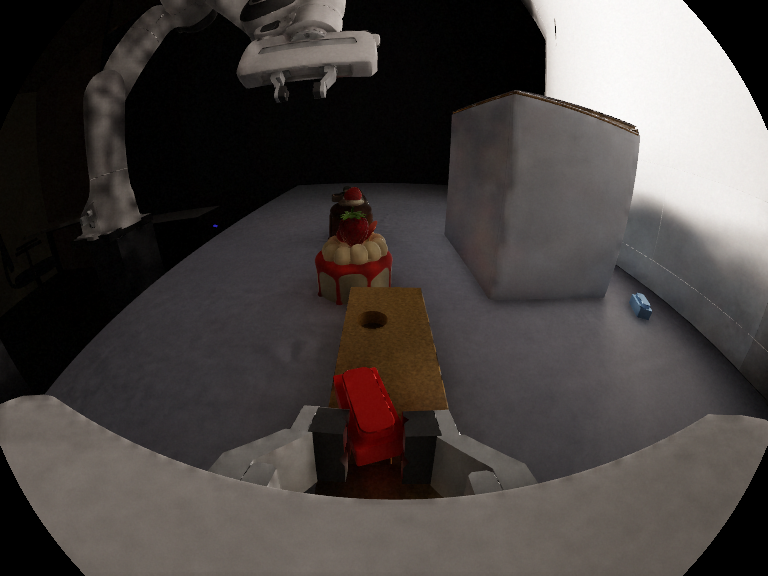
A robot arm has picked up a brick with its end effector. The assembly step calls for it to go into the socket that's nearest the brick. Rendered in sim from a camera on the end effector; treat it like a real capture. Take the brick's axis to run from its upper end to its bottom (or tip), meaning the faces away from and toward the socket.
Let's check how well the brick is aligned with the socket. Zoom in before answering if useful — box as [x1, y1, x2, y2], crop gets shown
[290, 380, 460, 550]
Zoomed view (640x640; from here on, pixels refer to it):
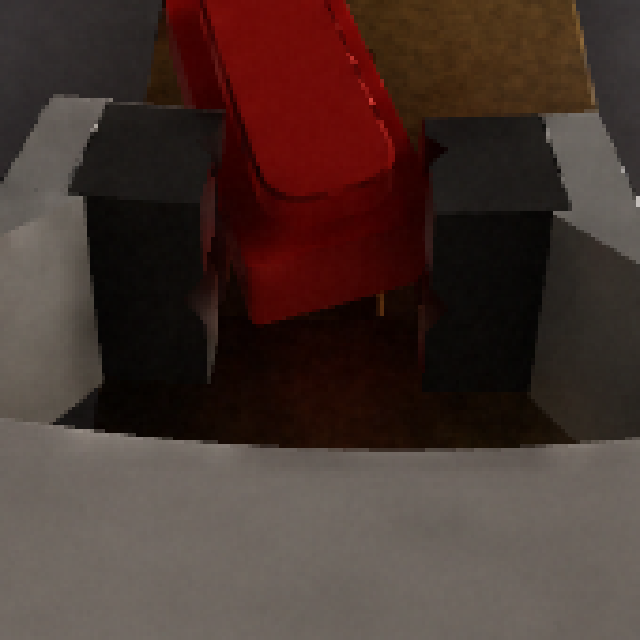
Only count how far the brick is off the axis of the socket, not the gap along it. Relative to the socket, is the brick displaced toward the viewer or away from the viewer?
Toward the viewer
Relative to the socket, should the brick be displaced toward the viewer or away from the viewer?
Away from the viewer
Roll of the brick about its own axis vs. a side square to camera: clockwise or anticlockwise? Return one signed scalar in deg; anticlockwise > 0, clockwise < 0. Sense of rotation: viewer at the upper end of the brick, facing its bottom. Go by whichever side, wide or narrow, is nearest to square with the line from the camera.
14
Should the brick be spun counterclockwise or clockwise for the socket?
Clockwise
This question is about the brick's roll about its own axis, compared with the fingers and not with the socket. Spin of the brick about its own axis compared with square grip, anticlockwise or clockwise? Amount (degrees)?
Anticlockwise, 20 deg
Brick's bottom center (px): (292,158)
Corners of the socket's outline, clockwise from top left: (215,47), (376,50), (383,320), (184,314)
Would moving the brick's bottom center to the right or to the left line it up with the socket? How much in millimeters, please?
0 mm
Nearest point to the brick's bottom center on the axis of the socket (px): (287,124)
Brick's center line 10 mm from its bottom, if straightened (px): (289,91)
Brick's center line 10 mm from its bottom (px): (288,92)
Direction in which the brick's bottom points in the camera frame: [-0.01, 0.88, 0.48]
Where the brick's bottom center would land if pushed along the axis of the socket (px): (294,205)
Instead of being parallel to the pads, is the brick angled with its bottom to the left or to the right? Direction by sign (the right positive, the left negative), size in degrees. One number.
0
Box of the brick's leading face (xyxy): [169, 18, 439, 327]
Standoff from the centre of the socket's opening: 8 mm
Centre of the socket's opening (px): (289,173)
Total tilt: 1 deg
